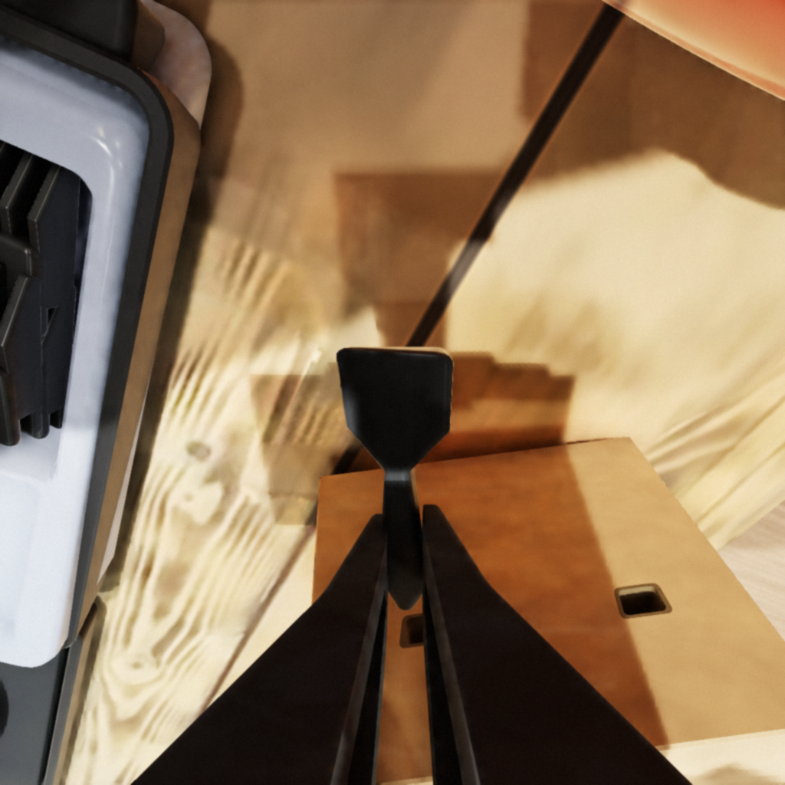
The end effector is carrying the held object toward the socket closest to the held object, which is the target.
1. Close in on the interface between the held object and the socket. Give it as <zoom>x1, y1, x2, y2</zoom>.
<zoom>310, 440, 560, 690</zoom>
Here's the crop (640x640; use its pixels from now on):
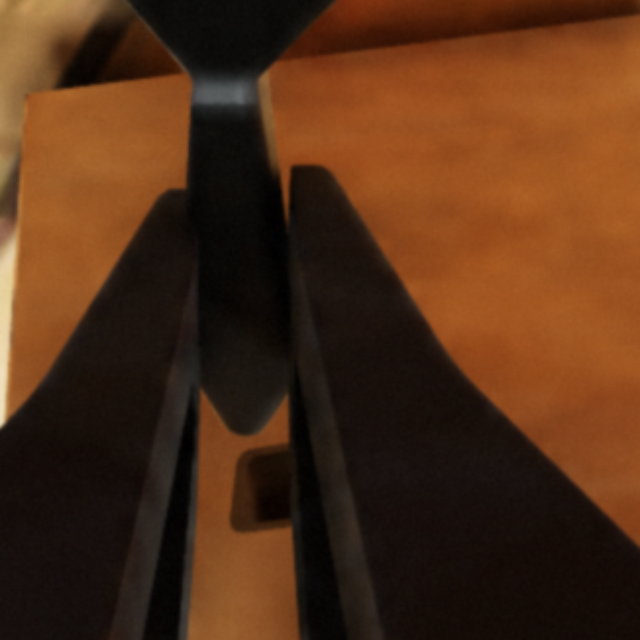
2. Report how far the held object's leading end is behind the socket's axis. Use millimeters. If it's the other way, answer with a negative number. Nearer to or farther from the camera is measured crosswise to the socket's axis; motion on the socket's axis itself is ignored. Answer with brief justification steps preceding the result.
Leading end at x=250, y=418, socket at x=293, y=483
Gap along the axis ≈ 16.2 mm
Pushed straight in, it lands at x=265, y=524
Its miss has a component of 36.7 px toward the viewer
Scale that way ≈ 9.57 px/mm
Offset = 36.7 / 9.57 = 3.8 mm
Answer: -3.8
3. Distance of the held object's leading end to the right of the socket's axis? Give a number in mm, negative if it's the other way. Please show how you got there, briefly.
Leading end at x=250, y=418, socket at x=293, y=483
Gap along the axis ≈ 16.2 mm
Pushed straight in, it lands at x=265, y=524
Its miss has a component of 33.0 px to the left
Scale that way ≈ 10.3 px/mm
Offset = 33.0 / 10.3 = 3.2 mm
Answer: -3.2
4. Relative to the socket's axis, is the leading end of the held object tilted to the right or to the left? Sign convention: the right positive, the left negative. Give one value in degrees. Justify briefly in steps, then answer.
Leading end at x=250, y=418
30 mm back along its center line: x=239, y=178
If it were straight, that would be at x=216, y=177
The difference has a component of 22.1 px to the right
At about 12.91 px/mm, that's 22.1 / 12.91 = 1.7 mm
Its back end leans asin(1.7 / 30) = 3° that way, so its leading end points to the left
Answer: -3
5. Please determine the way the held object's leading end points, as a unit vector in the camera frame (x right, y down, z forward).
[0.05, 0.84, 0.54]
